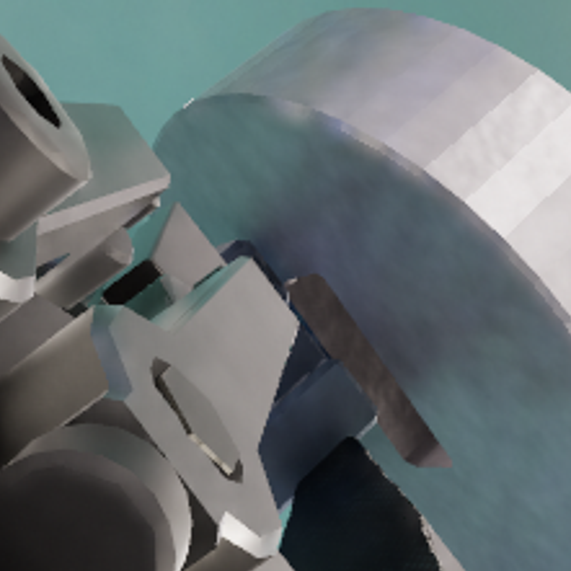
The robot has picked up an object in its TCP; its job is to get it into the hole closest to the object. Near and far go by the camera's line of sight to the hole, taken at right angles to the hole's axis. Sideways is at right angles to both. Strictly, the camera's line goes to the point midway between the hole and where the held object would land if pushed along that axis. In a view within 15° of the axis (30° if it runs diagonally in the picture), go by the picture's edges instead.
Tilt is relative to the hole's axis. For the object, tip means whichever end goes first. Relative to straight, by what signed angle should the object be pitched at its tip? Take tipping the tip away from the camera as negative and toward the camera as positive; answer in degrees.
-7°

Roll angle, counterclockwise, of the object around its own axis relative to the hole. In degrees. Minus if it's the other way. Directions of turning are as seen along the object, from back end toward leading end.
1

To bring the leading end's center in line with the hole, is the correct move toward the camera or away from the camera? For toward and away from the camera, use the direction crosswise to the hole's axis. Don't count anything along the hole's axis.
toward

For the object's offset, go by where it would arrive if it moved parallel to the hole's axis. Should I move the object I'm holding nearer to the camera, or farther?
I should move it nearer.

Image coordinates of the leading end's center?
(302, 327)

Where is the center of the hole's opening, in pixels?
(366, 373)

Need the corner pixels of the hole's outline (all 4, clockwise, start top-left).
(278, 283), (319, 271), (455, 466), (408, 467)

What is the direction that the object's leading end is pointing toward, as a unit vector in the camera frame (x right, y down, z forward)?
[0.72, -0.62, 0.31]

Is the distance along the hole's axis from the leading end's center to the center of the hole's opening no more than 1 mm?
yes

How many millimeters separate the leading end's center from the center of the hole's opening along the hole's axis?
0.9 mm

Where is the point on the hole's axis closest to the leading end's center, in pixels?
(361, 377)

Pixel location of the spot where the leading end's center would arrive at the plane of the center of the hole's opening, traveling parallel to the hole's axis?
(307, 323)
